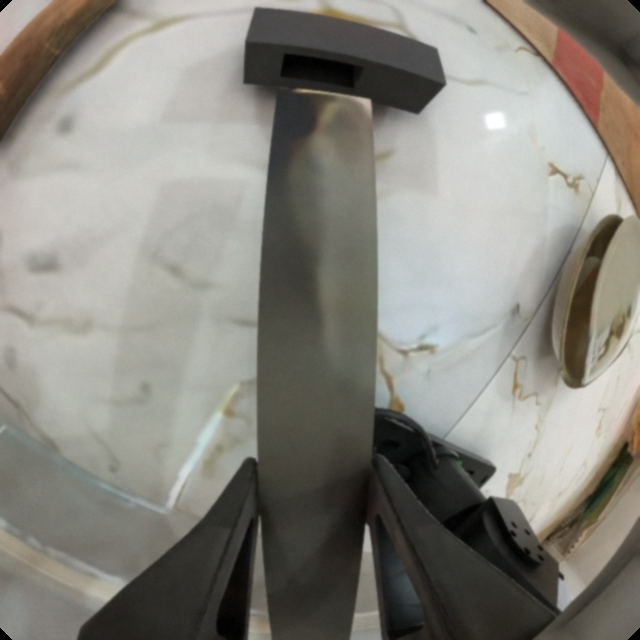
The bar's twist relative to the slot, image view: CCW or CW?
CCW
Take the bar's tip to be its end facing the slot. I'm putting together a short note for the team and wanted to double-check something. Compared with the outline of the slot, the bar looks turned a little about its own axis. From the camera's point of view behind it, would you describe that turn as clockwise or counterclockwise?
Counterclockwise
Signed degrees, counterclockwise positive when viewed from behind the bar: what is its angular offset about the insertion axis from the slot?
+4
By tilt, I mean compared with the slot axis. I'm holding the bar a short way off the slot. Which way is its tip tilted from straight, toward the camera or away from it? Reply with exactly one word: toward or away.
away
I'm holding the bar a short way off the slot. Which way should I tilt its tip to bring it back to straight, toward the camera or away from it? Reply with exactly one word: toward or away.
toward
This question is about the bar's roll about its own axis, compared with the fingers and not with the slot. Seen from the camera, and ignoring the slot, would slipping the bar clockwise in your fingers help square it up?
No
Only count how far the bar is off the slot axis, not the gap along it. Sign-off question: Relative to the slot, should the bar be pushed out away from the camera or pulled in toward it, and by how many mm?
Out away from the camera, 7.8 mm
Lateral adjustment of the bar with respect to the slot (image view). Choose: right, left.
Left
